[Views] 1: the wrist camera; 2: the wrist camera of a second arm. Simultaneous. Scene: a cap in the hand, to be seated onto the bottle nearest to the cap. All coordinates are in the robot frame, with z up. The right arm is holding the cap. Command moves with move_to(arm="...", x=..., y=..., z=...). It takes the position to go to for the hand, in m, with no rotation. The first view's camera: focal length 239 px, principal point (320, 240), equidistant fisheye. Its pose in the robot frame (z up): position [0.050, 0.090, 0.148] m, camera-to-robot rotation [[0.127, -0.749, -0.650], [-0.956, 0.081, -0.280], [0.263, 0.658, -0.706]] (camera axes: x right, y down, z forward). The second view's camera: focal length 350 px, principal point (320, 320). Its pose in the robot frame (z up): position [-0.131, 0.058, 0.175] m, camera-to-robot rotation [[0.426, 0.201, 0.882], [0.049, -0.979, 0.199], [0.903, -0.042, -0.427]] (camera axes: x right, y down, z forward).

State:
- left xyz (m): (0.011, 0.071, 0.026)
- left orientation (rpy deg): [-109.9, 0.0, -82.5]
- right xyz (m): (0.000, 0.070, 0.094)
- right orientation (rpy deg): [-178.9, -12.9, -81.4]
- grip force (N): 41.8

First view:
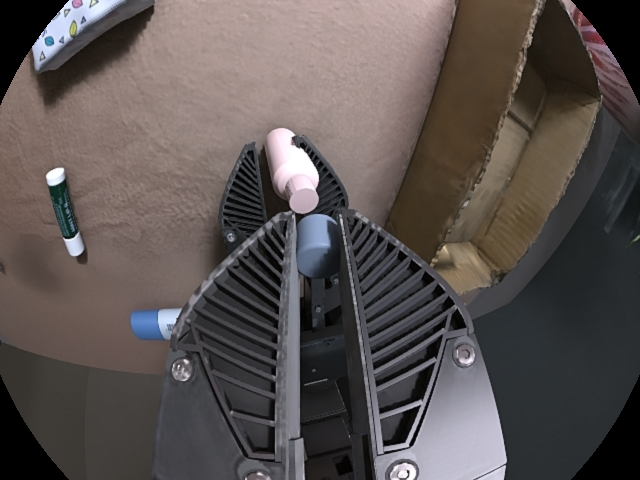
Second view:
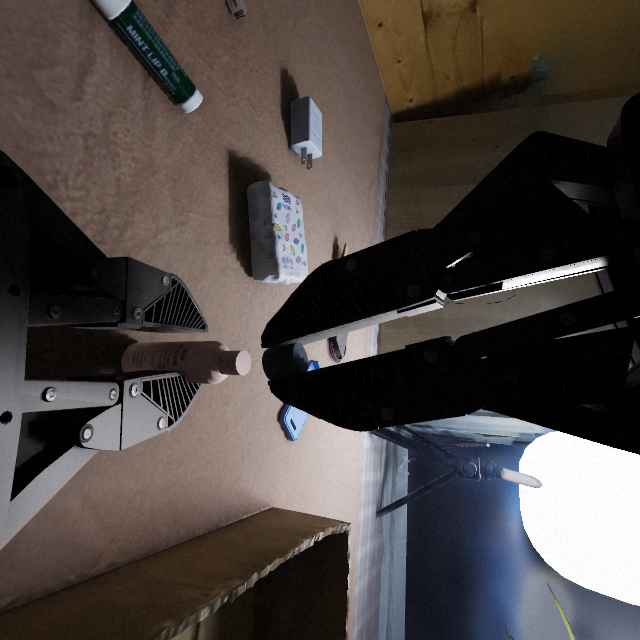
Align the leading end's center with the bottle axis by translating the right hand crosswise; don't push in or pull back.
move_to(arm="right", x=0.002, y=0.071, z=0.094)
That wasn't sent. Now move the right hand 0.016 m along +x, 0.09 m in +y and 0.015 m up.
move_to(arm="right", x=0.016, y=0.160, z=0.109)
